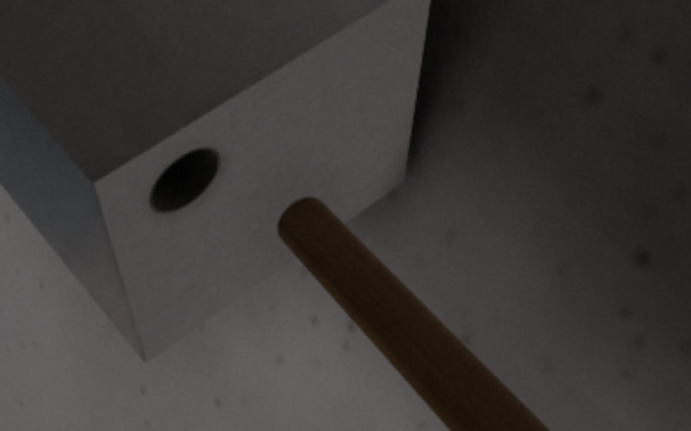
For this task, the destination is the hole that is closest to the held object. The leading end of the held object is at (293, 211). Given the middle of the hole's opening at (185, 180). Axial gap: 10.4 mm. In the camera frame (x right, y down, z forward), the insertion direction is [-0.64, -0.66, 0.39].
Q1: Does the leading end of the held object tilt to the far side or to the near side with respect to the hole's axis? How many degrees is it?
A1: Near side, 1°

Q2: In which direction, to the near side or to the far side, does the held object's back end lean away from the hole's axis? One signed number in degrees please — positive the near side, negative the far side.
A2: -1

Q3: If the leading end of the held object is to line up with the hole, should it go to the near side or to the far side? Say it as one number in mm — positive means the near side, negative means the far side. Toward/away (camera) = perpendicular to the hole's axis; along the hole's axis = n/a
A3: -4

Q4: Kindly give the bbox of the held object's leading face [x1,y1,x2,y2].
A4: [271, 190, 315, 232]

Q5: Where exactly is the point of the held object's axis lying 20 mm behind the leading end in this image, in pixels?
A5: (475, 405)

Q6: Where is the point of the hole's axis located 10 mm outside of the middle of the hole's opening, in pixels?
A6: (259, 262)

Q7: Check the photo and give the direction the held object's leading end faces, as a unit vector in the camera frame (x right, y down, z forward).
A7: [-0.64, -0.67, 0.38]

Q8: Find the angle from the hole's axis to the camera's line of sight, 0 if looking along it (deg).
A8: 60°

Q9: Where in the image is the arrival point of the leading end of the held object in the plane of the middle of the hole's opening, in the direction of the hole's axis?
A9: (211, 125)

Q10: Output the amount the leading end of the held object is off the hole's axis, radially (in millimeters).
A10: 6 mm
